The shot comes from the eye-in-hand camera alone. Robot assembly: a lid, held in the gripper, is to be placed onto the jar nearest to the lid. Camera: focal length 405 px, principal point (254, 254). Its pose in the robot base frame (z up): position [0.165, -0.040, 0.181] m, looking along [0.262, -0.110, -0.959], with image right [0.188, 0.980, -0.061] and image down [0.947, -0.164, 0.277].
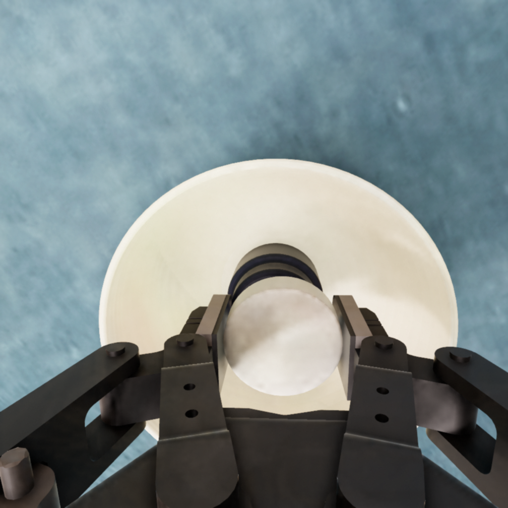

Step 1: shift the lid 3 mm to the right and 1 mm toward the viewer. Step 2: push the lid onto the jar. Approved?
Not yet. That move goes the wrong way. Move the lid 3 mm to the left and 1 mm toward the viewer. Then push it straight on.

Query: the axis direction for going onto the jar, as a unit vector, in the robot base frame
[0.00, 0.00, -1.00]

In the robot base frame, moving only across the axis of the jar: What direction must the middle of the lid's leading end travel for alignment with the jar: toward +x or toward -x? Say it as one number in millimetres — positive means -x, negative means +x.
2

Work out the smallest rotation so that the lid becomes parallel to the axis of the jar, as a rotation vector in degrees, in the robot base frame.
[0, 0, 0]
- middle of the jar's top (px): (274, 313)
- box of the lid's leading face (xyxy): [227, 275, 338, 376]
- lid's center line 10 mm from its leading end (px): (282, 341)
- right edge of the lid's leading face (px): (338, 328)
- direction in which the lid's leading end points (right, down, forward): [0.06, -0.27, 0.96]
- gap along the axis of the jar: 10 mm
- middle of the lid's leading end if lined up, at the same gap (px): (274, 324)
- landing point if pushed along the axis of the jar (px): (282, 316)
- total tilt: 0°
